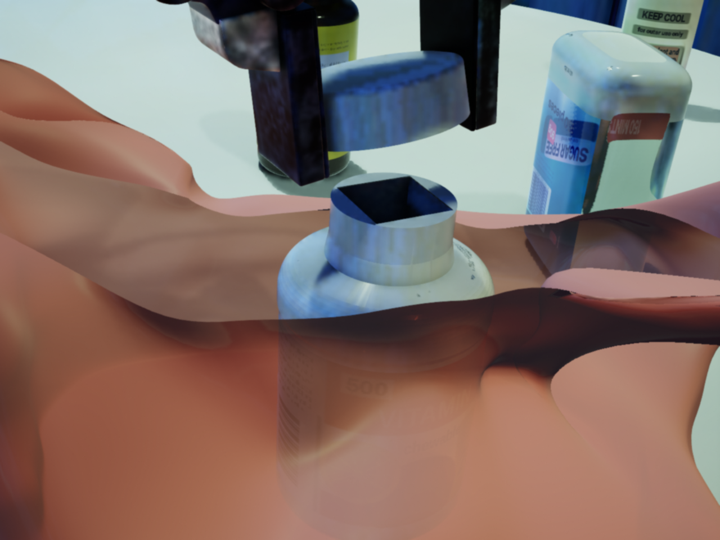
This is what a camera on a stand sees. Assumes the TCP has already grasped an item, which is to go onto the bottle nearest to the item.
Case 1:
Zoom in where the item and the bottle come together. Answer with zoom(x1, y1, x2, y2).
zoom(250, 30, 510, 290)
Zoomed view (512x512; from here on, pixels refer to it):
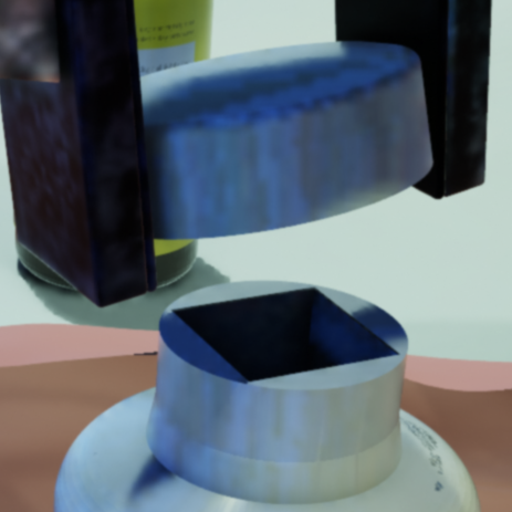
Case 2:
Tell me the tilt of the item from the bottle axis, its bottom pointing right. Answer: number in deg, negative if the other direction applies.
13
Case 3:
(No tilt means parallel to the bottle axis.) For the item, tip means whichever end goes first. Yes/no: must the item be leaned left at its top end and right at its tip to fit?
no
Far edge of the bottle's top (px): (286, 280)
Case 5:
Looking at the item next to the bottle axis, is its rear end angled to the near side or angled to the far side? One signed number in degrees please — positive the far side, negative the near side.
7
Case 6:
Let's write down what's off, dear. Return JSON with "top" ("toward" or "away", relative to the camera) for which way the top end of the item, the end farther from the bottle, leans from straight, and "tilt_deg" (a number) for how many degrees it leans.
{"top": "away", "tilt_deg": 7}
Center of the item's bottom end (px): (262, 186)
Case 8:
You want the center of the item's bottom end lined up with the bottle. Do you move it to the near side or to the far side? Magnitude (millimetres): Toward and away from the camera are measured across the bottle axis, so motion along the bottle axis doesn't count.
5 mm to the far side
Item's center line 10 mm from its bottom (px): (248, 100)
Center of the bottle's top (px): (283, 331)
